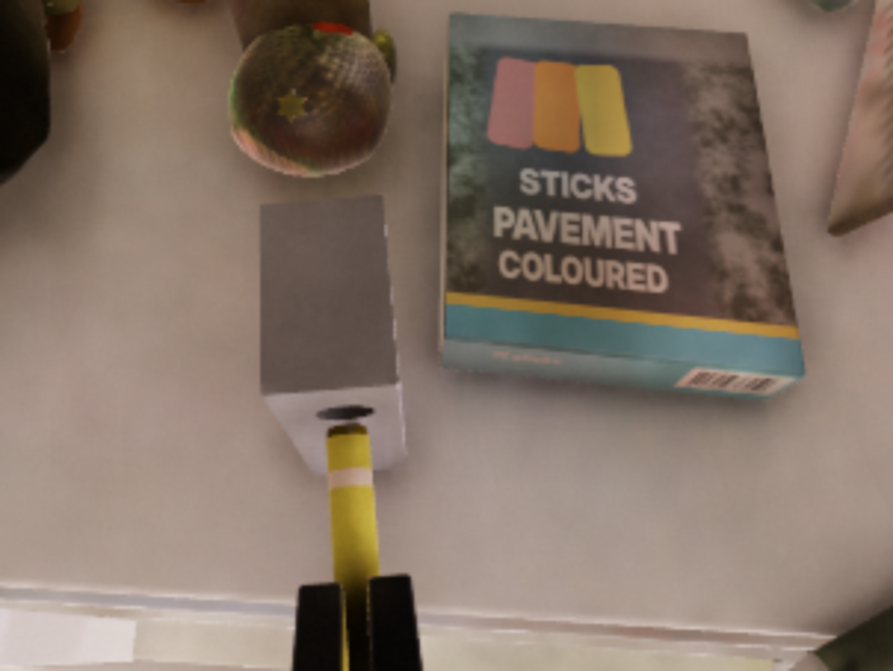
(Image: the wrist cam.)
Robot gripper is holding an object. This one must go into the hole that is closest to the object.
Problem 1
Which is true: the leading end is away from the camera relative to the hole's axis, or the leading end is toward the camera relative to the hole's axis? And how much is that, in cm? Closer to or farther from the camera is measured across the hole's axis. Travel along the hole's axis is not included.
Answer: Hard to tell from this view: probably between 0.4 cm toward and 0.6 cm away. I'd look again from closer, or from another side.
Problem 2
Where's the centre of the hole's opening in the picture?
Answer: [345, 413]
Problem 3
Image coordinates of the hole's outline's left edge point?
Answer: [315, 415]
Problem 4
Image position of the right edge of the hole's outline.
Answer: [375, 411]
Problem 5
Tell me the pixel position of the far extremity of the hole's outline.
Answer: [345, 419]
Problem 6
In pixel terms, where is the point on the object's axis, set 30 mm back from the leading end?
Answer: [359, 615]
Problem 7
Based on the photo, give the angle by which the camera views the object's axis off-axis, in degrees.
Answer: 78 deg
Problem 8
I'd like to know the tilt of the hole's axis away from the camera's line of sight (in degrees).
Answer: 77 deg
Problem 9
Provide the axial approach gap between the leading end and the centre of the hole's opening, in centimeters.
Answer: 0.3 cm
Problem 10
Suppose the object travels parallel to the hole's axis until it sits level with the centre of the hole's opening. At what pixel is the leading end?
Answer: [345, 410]
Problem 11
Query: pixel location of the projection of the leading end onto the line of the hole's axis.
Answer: [346, 430]
